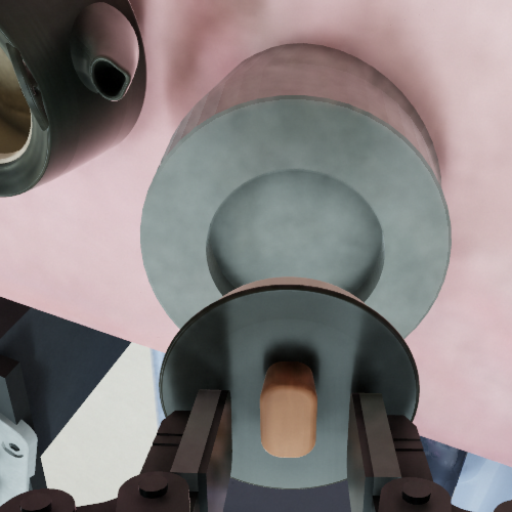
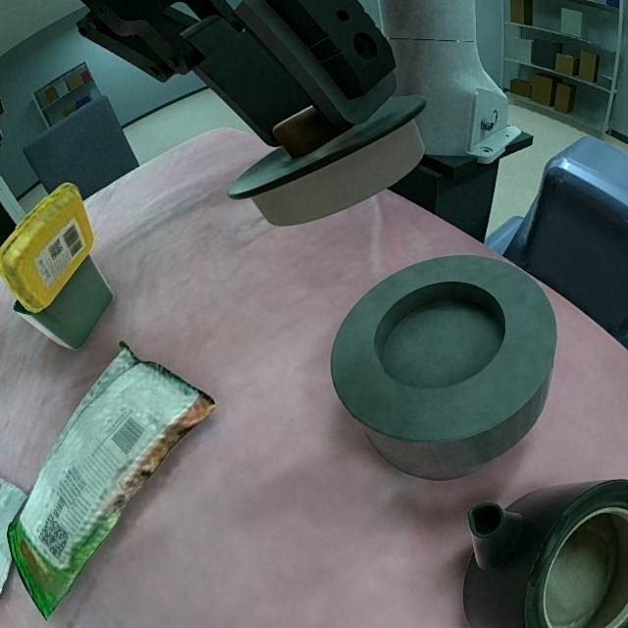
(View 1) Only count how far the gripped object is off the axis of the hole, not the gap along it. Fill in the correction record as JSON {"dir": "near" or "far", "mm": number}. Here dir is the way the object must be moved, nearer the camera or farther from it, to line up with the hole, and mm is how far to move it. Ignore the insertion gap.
{"dir": "far", "mm": 12.5}

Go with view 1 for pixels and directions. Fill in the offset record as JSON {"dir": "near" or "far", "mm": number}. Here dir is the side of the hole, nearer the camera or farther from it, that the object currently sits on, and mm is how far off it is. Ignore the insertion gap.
{"dir": "near", "mm": 12.5}

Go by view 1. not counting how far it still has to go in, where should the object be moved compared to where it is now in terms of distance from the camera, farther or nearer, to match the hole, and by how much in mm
farther, 12.5 mm
